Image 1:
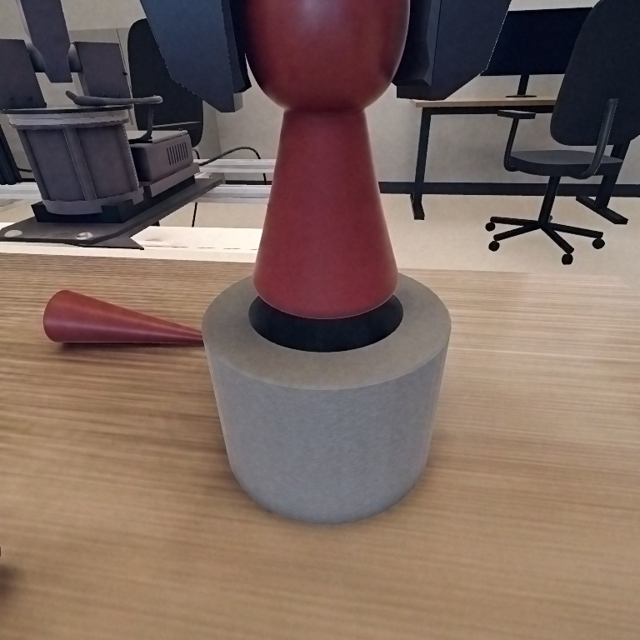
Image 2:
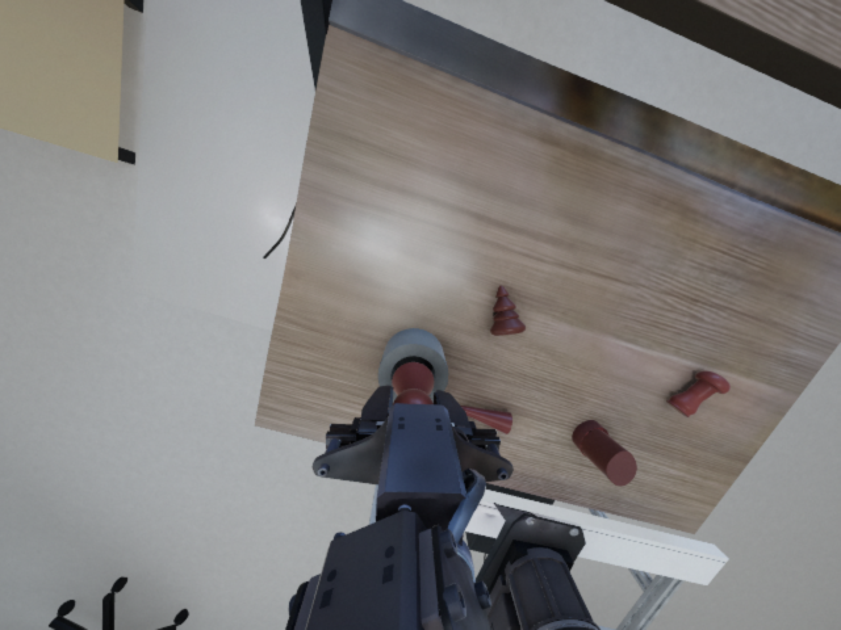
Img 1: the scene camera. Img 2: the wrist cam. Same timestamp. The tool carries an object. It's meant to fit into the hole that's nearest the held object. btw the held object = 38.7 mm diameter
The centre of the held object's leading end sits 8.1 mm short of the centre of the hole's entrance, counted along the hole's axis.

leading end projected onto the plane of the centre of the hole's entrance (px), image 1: [325, 307]
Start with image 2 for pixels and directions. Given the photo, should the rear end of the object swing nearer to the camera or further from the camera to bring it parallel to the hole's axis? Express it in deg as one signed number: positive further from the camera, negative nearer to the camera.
5
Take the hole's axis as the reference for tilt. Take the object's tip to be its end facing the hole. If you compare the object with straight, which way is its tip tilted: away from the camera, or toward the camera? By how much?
Away from the camera, 5 degrees
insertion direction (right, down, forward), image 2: [-0.02, -0.24, 0.97]
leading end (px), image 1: [325, 281]
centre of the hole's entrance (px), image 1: [325, 307]
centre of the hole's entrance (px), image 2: [413, 377]
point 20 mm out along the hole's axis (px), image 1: [324, 239]
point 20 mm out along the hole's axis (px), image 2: [413, 387]
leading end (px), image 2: [413, 381]
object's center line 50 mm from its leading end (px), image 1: [325, 60]
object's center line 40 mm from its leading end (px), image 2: [412, 402]
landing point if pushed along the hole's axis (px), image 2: [413, 376]
